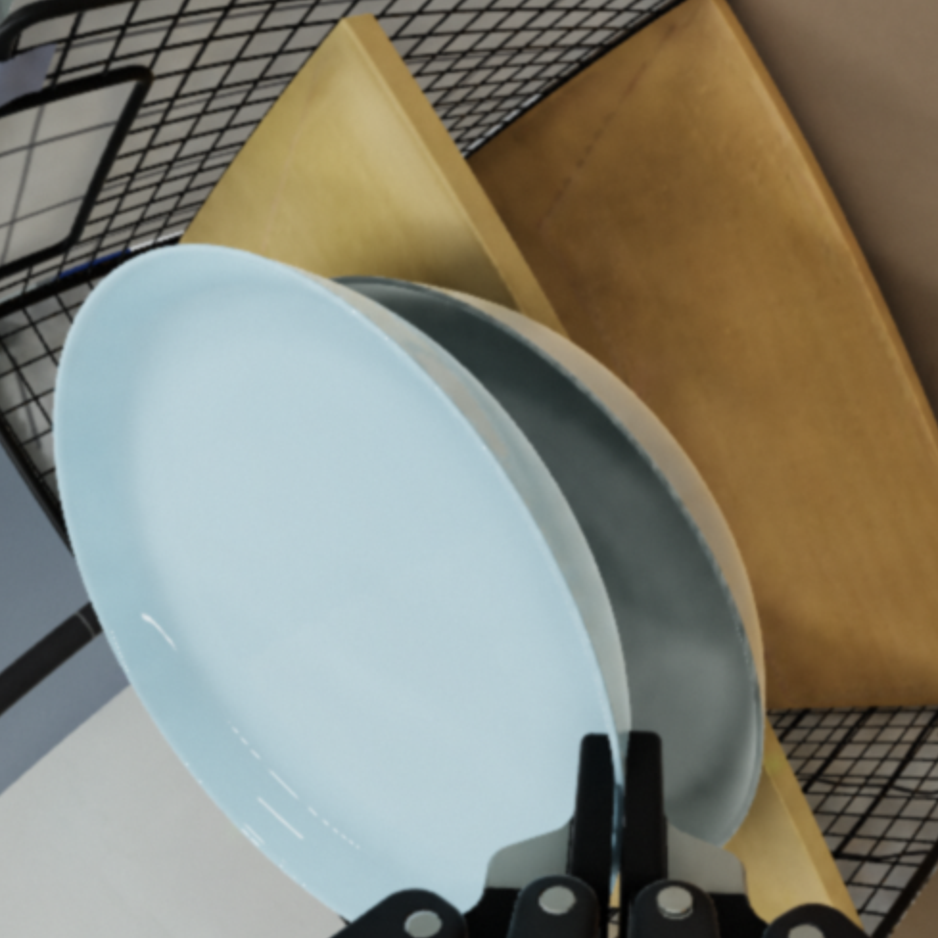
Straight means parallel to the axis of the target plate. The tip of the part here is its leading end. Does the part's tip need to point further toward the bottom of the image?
No

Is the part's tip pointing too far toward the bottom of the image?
Yes

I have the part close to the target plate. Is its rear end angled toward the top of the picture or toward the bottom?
Top

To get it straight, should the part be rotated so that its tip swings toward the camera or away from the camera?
Toward the camera

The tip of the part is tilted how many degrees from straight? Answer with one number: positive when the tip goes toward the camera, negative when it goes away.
-7.6°

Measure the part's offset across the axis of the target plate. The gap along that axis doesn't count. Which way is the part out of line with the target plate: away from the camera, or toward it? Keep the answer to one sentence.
It is out of line toward the camera.

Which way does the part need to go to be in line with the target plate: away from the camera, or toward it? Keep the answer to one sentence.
It needs to go away from the camera.

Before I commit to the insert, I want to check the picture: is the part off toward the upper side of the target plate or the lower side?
It's off toward the upper side in the picture.

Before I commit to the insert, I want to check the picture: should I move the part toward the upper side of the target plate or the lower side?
Move it toward the lower side in the picture.
